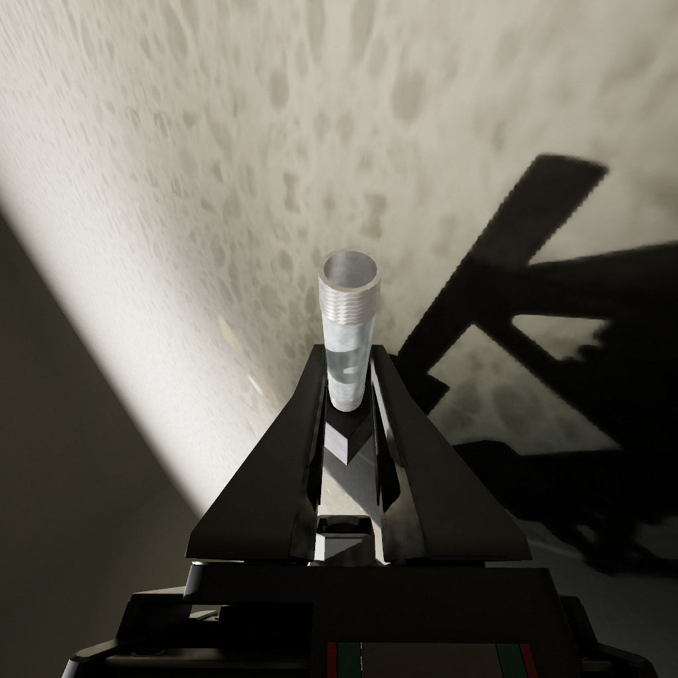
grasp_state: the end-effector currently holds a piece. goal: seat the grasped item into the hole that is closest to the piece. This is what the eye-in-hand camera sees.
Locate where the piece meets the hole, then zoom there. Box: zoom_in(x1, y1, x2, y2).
zoom_in(290, 300, 460, 470)
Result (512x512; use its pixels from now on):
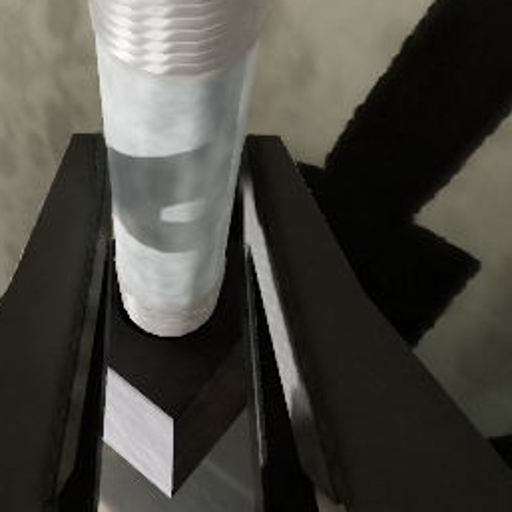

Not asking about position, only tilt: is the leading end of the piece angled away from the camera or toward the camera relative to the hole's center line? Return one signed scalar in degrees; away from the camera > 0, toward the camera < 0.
6

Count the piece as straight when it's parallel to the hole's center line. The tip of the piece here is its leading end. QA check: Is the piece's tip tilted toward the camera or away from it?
The tip is tilted 6° away from the camera.

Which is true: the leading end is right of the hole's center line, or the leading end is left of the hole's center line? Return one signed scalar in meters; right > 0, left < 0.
0.000

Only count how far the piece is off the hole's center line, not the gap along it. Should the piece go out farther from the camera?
Yes

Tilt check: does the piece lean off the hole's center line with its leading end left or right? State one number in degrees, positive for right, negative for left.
0
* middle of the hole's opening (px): [167, 288]
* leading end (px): [169, 289]
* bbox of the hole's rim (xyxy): [112, 242, 221, 339]
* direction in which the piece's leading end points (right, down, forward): [0.01, 0.55, 0.84]
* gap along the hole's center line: 0.003 m
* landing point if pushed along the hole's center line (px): [169, 296]
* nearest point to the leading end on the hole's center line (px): [167, 282]
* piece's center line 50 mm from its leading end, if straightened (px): [171, 129]
